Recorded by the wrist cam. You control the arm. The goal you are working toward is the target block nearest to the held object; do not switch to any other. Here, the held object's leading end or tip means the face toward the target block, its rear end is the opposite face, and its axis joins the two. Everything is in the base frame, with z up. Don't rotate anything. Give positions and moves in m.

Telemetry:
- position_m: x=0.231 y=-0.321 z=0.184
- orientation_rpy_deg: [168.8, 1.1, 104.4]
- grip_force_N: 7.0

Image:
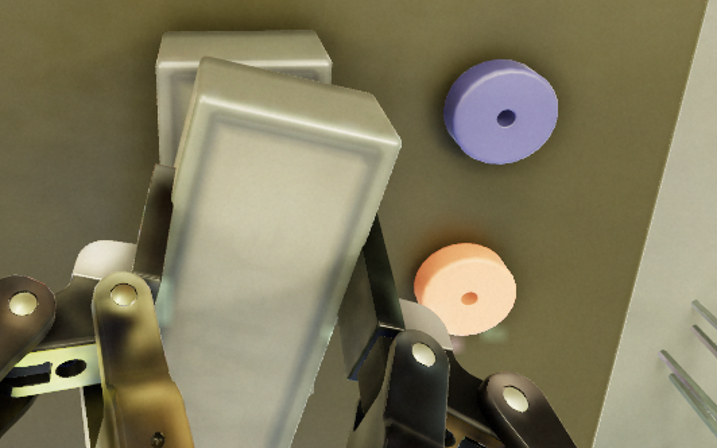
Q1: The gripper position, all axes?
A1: x=0.231 y=-0.321 z=0.184
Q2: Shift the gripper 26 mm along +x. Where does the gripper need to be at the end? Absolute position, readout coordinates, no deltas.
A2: x=0.257 y=-0.321 z=0.184
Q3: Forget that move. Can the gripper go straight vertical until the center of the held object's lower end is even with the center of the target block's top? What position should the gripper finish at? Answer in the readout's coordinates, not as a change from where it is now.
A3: x=0.231 y=-0.321 z=0.181
